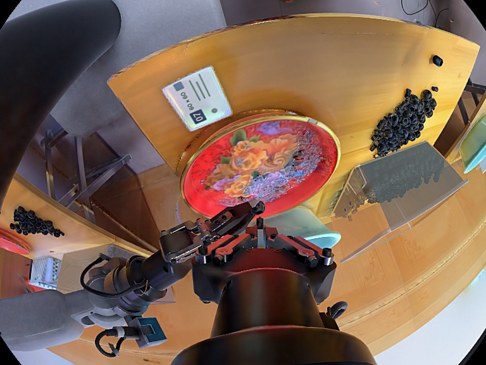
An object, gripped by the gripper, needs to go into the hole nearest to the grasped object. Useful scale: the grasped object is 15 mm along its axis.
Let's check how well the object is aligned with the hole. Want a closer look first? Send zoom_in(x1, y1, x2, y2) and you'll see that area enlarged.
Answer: zoom_in(210, 170, 310, 270)
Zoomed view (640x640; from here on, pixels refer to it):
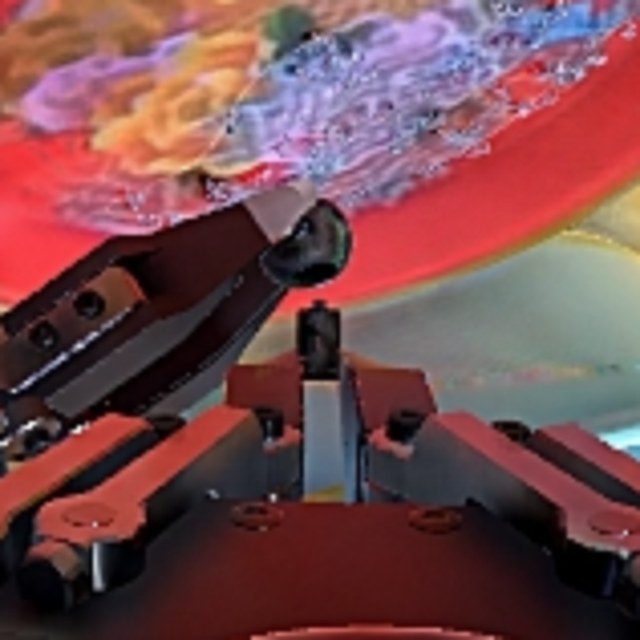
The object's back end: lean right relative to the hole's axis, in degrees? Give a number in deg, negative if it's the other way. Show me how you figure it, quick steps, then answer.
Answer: Leading end at [319, 299]
10 mm back along its center line: [318, 353]
If it were straight, that would be at [333, 348]
The difference has a component of 15.9 px left
At about 5.53 px/mm, that's 15.9 / 5.53 = 2.9 mm
Its back end leans asin(2.9 / 10) = 17° that way, so its leading end points right
Final answer: -17
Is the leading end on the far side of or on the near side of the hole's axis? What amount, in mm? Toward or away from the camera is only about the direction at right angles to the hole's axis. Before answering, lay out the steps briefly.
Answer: Leading end at [319, 299], hole at [313, 274]
Gap along the axis ≈ 4.2 mm
Pushed straight in, it lands at [314, 279]
Its miss has a component of 4.8 px to the far side
Scale that way ≈ 2.19 px/mm
Offset = 4.8 / 2.19 = 2.2 mm
Final answer: far side, 2.2 mm
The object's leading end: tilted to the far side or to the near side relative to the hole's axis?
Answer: near side
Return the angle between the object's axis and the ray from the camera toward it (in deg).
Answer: 82°
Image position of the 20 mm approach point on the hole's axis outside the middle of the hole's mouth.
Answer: [341, 373]
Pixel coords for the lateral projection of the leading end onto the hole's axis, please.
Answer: [319, 295]
